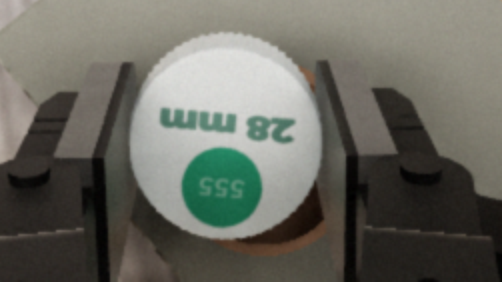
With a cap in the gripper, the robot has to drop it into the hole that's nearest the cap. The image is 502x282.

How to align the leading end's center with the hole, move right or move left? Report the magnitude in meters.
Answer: 0.007 m right
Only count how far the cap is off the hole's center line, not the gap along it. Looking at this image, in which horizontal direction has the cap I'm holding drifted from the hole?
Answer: To the left.
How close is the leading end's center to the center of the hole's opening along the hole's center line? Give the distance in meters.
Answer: Unclear from nearly end-on: probably 0.000 to 0.019 m. A look from the side would help.
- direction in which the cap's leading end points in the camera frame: [0.01, 0.00, 1.00]
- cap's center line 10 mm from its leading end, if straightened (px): [226, 112]
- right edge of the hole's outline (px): [349, 153]
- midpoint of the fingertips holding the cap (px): [225, 132]
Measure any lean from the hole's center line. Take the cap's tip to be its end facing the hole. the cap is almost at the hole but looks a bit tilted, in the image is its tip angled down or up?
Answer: its tip is angled up.
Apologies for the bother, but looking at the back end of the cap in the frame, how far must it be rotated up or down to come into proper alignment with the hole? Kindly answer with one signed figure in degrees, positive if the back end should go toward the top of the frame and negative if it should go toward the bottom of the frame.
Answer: +22°
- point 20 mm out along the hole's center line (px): [267, 135]
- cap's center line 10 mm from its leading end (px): [225, 137]
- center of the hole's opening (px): [262, 153]
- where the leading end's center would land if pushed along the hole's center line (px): [226, 139]
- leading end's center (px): [226, 123]
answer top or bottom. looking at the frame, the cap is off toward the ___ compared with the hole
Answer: top
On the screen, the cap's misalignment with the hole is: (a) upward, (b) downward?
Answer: (a) upward
